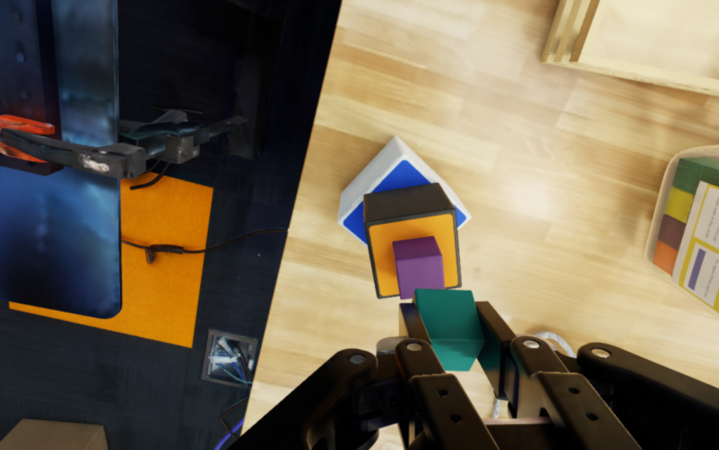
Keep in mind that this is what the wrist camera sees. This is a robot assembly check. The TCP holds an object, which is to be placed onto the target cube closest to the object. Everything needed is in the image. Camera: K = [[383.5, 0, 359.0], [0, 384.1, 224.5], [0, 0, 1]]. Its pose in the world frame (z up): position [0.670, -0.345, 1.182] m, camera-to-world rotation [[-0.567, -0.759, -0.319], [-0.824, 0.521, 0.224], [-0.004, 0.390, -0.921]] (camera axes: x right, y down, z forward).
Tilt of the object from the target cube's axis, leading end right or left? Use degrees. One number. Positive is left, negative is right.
-6

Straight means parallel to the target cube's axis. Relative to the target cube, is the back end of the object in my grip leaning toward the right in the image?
No

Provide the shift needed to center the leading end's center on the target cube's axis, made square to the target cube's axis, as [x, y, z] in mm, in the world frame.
[-3.4, 5.4, 0.0]

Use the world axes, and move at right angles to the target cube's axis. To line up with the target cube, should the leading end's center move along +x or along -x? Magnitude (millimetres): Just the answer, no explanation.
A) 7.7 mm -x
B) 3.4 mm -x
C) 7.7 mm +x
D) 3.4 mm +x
B

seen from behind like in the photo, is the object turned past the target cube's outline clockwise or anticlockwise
clockwise

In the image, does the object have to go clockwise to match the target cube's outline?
No.

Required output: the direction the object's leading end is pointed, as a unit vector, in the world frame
[0.29, -0.19, -0.94]

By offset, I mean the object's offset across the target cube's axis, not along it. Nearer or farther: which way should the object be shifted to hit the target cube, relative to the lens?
Farther

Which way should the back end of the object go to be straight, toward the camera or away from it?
Toward the camera, by 19°.

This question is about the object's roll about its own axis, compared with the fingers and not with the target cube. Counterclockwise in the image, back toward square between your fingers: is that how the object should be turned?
Yes
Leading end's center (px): (437, 305)
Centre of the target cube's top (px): (420, 278)
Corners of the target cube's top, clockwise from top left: (395, 261), (442, 254), (445, 295), (400, 300)
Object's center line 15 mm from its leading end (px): (443, 334)
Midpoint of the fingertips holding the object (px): (443, 322)
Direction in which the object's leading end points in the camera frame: [0.00, -0.68, 0.73]
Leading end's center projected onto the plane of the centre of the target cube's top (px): (426, 268)
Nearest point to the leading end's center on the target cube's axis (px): (431, 316)
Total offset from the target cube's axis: 6.4 mm
